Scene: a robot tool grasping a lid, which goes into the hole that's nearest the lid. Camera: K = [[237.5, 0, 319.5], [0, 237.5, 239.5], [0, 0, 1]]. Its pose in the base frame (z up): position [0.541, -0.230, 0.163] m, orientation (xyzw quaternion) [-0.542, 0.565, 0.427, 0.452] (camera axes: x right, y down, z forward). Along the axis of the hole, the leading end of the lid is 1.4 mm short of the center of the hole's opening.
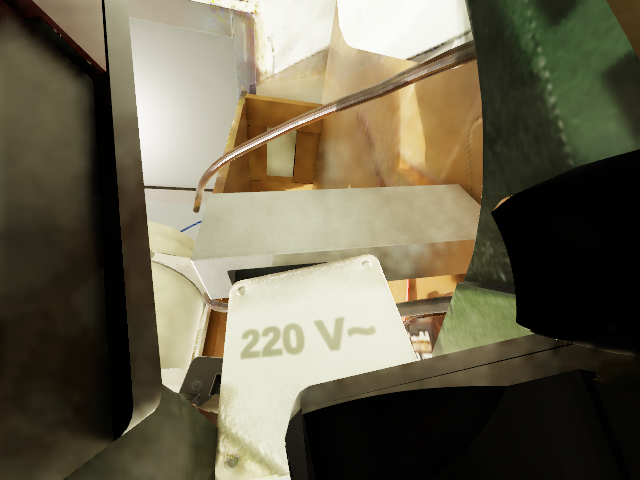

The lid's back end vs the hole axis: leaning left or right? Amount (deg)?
right, 0.1°
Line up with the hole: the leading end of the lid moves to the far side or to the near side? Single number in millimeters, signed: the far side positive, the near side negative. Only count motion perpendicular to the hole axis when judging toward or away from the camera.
1.6
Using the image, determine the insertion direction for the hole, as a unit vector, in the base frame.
[0.74, 0.67, 0.00]
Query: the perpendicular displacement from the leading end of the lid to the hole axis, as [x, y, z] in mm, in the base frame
[-1.0, 1.1, -0.7]
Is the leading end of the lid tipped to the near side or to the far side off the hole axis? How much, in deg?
near side, 4.0°
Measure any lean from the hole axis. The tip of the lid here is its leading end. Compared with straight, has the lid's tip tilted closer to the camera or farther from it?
Closer to the camera.
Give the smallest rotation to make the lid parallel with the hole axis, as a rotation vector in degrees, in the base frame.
[-1, 1, 4]
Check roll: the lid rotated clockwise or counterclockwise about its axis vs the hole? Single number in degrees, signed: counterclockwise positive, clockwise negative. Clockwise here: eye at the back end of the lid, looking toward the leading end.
11.3
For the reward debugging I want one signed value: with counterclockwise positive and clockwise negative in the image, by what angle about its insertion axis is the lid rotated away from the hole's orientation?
11.3°
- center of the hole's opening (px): x=305, y=273
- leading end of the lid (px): x=305, y=274
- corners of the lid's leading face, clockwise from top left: x=232, y=281, x=372, y=252, x=371, y=267, x=243, y=294
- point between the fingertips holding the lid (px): x=322, y=399
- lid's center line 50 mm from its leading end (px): x=319, y=372
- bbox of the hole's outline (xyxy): [226, 257, 378, 289]
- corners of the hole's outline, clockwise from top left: x=226, y=270, x=378, y=257, x=371, y=276, x=233, y=289
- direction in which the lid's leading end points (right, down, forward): [-0.16, -0.75, 0.64]
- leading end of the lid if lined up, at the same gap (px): x=306, y=275
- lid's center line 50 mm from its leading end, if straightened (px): x=318, y=370
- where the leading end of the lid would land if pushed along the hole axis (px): x=304, y=272
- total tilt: 4.0°
